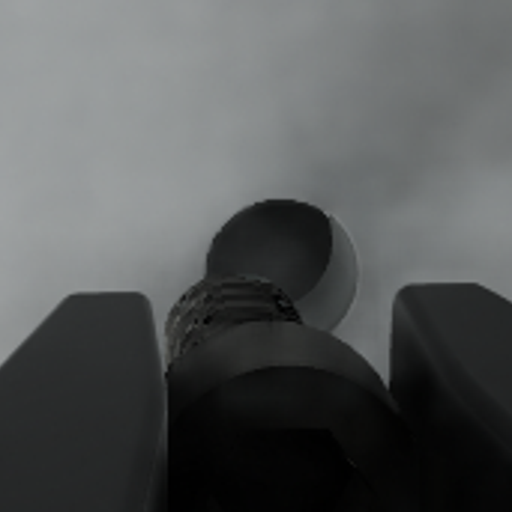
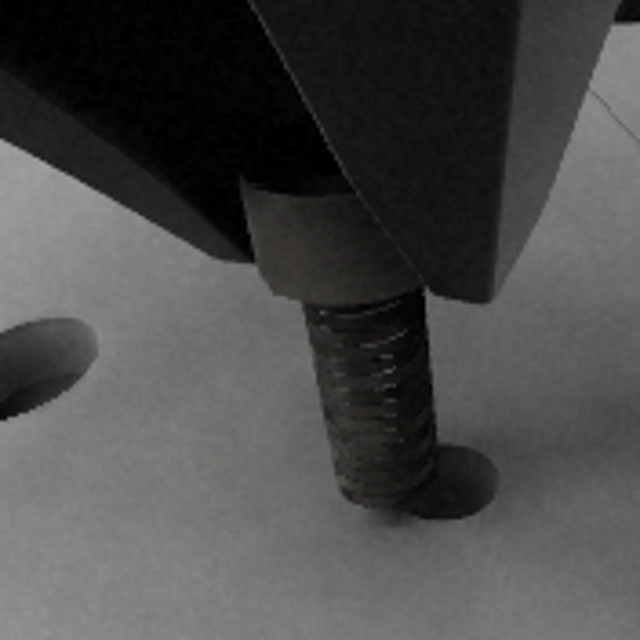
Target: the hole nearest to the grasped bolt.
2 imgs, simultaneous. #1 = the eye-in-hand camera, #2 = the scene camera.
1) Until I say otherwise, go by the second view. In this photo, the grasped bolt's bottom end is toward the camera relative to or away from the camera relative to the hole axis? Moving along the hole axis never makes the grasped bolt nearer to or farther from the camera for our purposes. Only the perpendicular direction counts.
toward
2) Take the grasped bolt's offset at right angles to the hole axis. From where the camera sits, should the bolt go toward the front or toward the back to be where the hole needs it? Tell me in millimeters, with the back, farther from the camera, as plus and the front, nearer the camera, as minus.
+1.2 mm
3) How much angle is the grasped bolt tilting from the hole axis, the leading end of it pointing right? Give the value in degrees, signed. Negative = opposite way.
1
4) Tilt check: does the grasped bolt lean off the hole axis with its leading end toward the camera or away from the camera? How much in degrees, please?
1° away
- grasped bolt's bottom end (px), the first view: (232, 338)
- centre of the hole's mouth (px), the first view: (282, 274)
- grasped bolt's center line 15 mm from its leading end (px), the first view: (258, 414)
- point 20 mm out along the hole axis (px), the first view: (329, 357)
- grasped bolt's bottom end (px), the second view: (387, 472)
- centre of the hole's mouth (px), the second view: (443, 480)
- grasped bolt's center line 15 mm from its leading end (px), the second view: (366, 317)
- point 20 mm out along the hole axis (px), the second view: (431, 271)
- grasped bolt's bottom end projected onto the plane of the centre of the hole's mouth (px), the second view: (390, 495)
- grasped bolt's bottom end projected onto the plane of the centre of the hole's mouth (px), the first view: (228, 328)
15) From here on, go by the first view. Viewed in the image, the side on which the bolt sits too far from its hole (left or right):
Left
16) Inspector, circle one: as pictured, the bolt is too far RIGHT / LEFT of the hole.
Left
